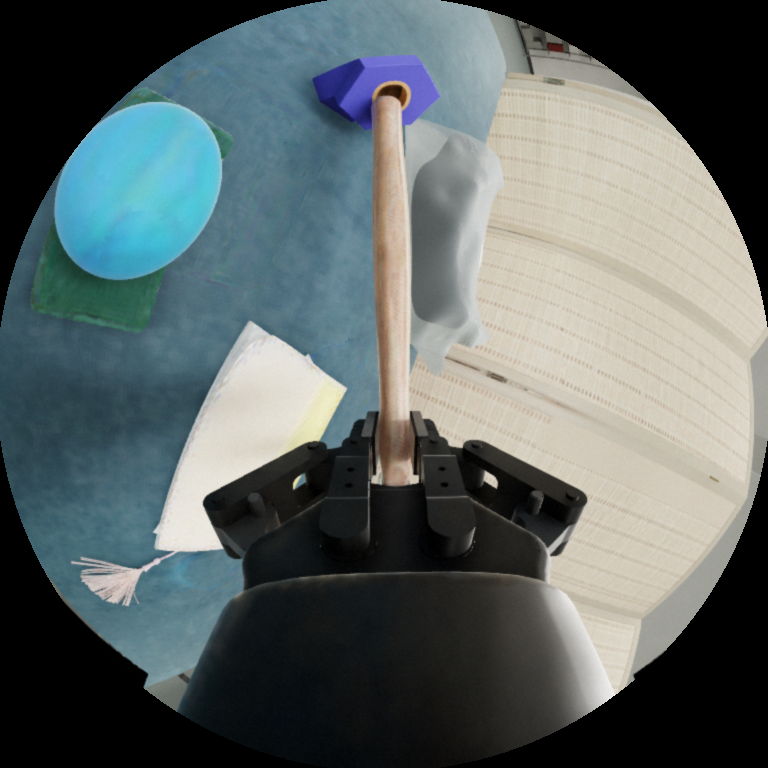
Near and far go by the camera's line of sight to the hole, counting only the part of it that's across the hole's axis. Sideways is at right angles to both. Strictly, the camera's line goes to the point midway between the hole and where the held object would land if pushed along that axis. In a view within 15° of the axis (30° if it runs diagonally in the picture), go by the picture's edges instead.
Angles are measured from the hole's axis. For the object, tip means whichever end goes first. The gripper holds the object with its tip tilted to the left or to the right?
The tip is tilted to the right.

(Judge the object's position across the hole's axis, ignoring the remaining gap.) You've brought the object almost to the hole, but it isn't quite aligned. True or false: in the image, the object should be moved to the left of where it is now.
False

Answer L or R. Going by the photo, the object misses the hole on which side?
L

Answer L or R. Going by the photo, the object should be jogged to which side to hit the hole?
R

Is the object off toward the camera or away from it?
away

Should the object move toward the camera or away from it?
toward
